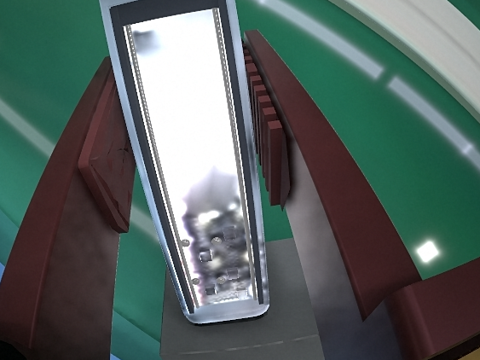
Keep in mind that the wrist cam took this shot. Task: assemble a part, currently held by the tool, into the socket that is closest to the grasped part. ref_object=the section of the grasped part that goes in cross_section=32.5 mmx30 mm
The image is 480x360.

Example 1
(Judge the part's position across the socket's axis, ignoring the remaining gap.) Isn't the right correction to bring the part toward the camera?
No
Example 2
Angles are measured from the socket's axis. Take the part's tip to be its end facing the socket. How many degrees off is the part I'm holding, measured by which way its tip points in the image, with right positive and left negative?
1.6°
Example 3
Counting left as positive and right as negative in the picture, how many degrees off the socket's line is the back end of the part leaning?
1.6°
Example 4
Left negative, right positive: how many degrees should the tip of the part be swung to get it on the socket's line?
-1.6°
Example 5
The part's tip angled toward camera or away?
toward
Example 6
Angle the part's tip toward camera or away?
away
